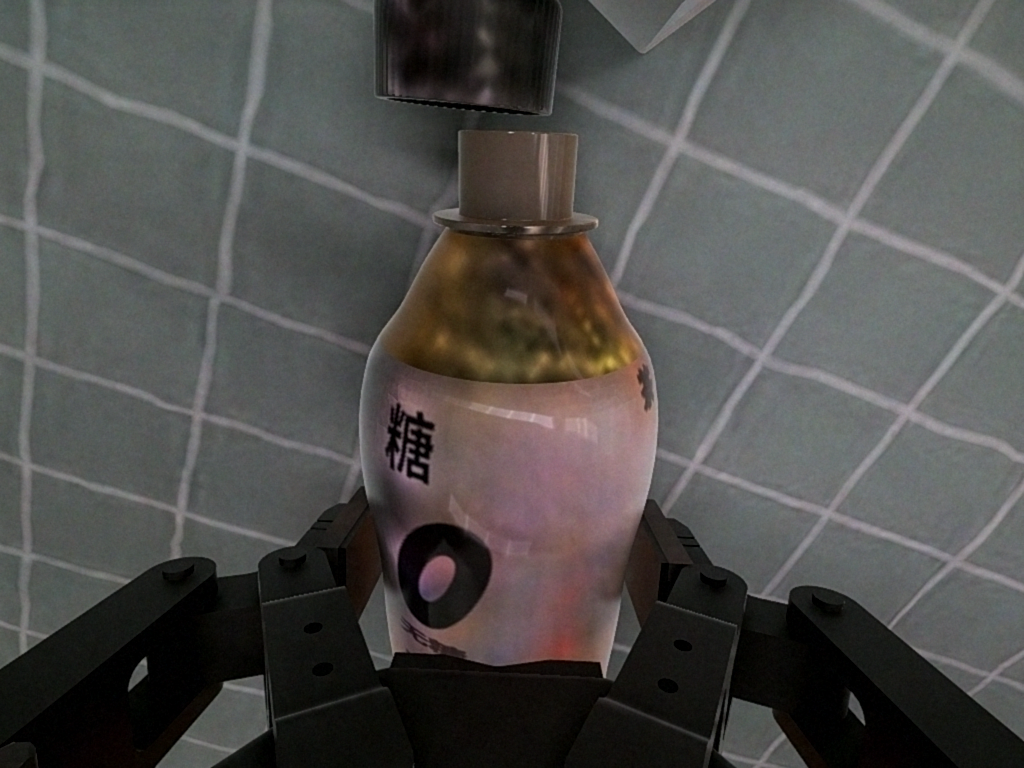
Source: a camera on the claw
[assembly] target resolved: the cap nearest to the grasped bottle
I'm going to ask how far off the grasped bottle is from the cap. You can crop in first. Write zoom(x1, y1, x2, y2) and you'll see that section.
zoom(360, 30, 910, 580)
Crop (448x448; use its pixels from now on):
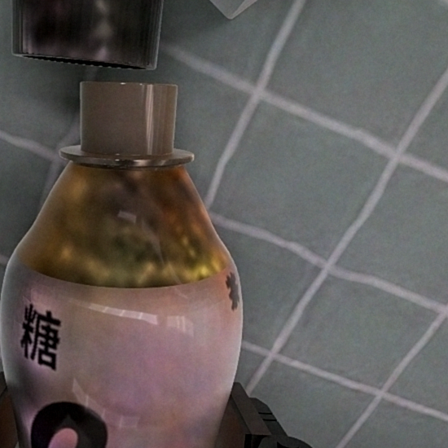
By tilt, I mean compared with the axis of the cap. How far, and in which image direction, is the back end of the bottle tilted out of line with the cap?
3° to the right
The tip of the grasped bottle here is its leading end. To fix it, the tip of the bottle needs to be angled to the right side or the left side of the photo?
It needs to be angled to the right side.
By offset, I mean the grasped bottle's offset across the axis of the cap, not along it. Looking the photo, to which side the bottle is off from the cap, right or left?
Right
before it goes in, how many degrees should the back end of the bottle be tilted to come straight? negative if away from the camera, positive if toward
-2°
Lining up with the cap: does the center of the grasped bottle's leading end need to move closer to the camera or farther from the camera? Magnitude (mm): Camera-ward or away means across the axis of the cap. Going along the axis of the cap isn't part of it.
Can't tell exactly from this view: probably between 7 mm closer and 9 mm farther. A closer look or another angle would help.
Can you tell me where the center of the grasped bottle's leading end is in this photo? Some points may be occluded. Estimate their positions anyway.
(129, 83)
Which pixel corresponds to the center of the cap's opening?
(84, 62)
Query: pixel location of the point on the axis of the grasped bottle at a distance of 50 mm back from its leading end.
(123, 286)
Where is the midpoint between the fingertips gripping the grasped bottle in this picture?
(119, 405)
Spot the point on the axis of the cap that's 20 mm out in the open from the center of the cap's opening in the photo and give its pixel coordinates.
(80, 154)
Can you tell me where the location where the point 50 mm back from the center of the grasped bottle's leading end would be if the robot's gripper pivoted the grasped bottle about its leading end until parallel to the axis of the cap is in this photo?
(112, 284)
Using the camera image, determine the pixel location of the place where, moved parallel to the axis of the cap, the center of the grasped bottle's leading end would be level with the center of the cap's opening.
(130, 66)
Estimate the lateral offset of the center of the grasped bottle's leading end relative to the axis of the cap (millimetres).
10 mm
